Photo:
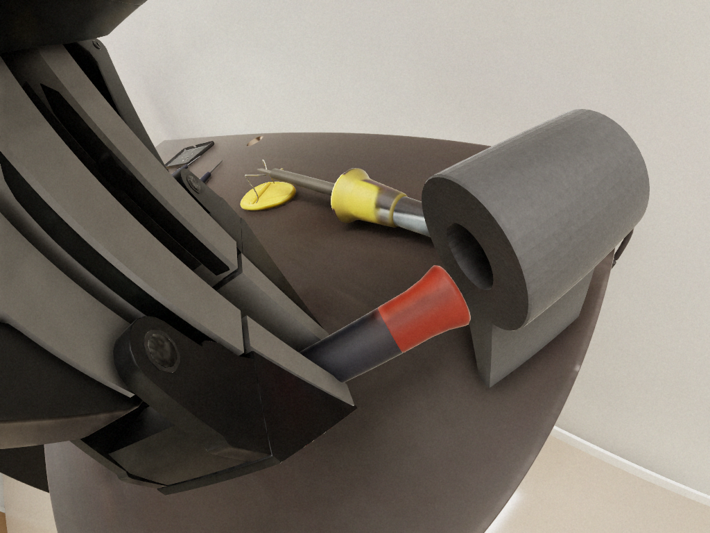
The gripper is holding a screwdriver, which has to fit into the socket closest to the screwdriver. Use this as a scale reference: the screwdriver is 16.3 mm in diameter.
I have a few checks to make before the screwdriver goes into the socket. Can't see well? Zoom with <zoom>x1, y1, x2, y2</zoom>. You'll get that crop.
<zoom>300, 170, 570, 440</zoom>
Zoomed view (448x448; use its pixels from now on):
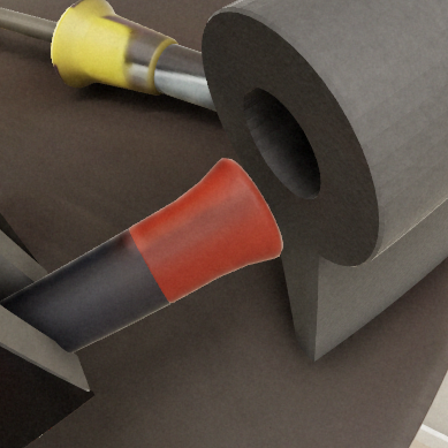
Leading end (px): [254, 204]
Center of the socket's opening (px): [280, 144]
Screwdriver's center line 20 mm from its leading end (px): [134, 274]
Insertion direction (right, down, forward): [0.87, -0.49, 0.05]
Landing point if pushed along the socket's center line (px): [297, 177]
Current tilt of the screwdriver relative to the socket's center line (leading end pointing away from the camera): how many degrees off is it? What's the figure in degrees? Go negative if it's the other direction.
-5
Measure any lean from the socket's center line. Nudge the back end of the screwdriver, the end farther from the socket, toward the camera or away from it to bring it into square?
Toward the camera
